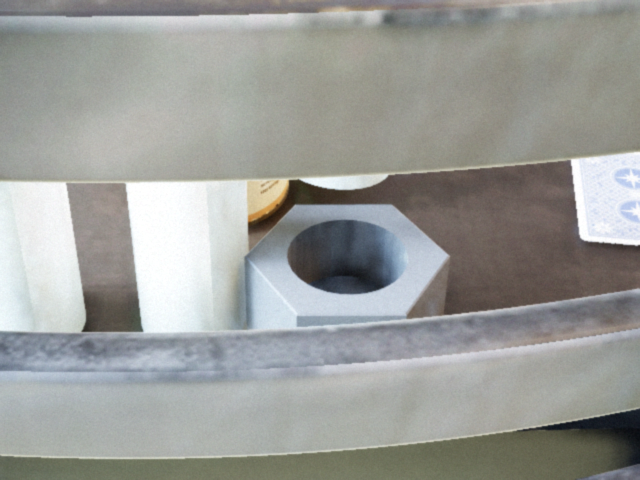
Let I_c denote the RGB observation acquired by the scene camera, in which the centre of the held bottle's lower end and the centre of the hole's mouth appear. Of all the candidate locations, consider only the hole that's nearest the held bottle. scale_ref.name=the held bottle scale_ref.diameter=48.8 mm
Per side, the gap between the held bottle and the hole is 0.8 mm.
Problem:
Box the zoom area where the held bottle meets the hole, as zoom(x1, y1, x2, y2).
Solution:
zoom(240, 60, 530, 350)
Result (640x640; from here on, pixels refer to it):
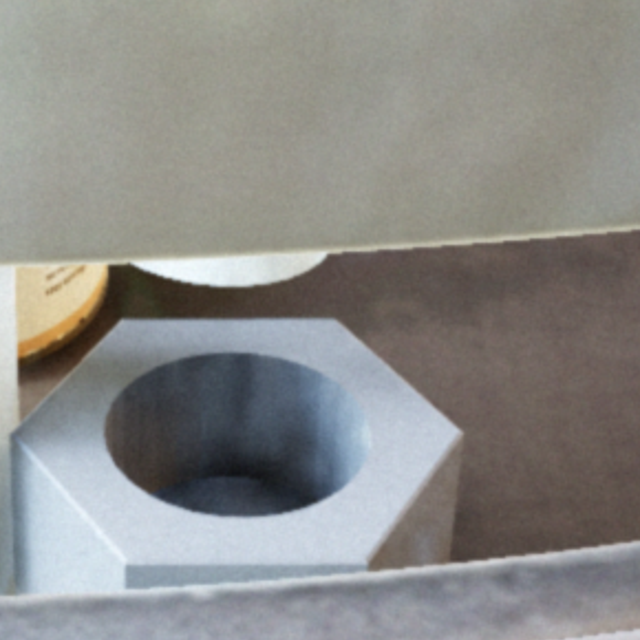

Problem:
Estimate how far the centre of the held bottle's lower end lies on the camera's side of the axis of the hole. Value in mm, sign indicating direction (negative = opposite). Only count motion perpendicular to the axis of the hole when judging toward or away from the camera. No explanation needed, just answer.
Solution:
-25.4

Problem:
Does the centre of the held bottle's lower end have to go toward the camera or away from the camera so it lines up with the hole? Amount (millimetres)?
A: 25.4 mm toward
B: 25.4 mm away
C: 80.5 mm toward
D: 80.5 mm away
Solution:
A

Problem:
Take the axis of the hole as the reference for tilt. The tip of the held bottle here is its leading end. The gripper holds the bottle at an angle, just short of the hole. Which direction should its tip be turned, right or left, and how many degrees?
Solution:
Right, 6 degrees

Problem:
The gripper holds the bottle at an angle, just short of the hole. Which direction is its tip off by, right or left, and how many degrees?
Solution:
Left, 6 degrees

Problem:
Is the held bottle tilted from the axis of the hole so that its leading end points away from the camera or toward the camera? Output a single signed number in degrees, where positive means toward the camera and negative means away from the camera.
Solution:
3

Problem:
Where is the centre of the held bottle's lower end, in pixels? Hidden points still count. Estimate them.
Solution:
(207, 215)

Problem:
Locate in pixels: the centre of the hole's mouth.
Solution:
(237, 431)

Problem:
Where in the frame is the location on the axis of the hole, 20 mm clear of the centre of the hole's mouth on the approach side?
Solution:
(240, 346)

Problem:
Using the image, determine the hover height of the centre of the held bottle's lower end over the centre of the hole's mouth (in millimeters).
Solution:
31.7 mm

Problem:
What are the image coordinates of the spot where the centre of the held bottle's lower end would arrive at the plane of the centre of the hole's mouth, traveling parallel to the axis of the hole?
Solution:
(203, 350)

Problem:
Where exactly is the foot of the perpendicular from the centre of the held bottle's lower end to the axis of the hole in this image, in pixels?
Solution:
(242, 293)
